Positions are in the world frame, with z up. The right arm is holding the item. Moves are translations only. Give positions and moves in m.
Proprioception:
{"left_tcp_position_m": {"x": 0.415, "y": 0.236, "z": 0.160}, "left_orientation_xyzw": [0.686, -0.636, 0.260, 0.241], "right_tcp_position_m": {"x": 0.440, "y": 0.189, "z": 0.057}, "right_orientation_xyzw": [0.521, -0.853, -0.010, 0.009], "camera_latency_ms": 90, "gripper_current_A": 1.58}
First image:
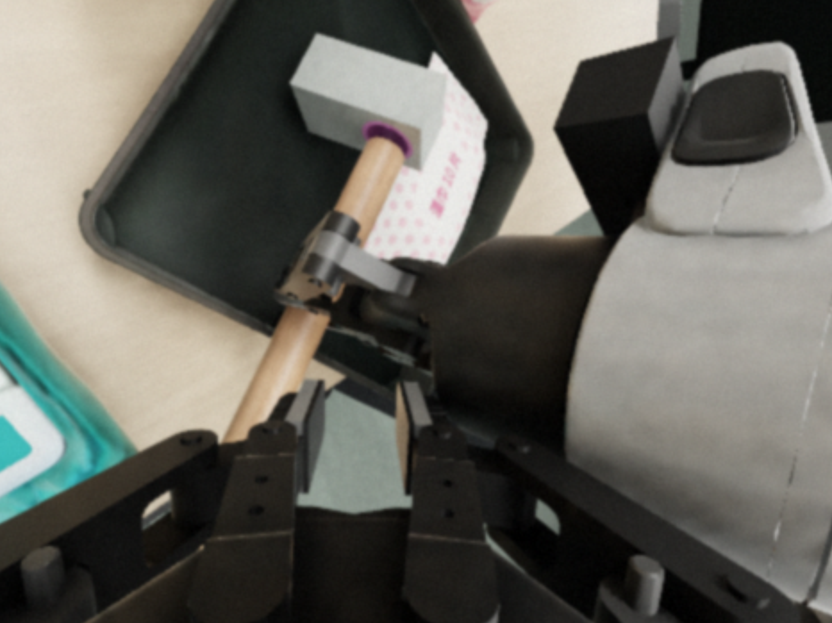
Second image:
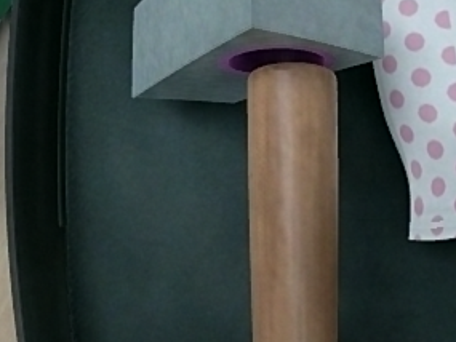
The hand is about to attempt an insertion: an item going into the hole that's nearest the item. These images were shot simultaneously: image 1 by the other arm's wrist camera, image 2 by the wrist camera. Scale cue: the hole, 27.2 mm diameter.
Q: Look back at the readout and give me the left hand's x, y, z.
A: {"x": 0.415, "y": 0.236, "z": 0.160}
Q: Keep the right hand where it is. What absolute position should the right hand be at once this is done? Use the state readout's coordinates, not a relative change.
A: {"x": 0.440, "y": 0.189, "z": 0.057}
